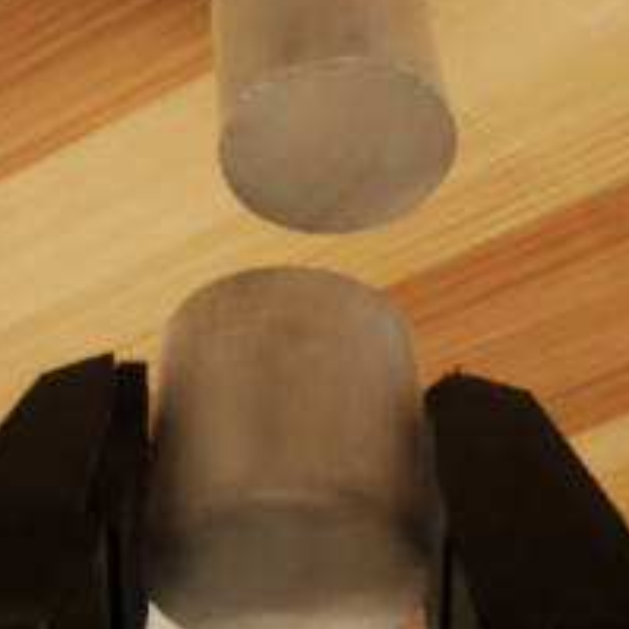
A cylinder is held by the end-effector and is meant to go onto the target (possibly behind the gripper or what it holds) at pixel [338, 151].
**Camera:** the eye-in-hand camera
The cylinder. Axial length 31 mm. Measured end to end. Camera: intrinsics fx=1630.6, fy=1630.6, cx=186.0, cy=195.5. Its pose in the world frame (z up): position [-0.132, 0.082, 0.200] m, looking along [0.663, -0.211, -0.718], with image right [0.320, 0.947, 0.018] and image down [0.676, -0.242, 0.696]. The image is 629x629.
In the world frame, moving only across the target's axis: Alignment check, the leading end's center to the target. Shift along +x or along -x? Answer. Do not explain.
-x
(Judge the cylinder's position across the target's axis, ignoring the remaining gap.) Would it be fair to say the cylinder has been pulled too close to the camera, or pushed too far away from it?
pushed
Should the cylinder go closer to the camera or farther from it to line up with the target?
Closer
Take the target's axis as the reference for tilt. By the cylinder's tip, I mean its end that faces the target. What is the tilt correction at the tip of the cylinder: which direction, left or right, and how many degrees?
Left, 4°
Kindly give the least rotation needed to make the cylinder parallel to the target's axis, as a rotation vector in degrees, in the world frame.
[-4, 2, 0]
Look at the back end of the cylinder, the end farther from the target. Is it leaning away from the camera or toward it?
Toward it
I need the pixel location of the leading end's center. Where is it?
(288, 350)
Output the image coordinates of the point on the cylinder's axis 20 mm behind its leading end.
(286, 496)
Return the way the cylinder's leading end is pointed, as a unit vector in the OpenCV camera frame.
[0.06, -0.68, 0.73]
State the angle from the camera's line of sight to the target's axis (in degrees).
43
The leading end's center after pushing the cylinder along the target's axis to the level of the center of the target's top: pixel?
(275, 196)
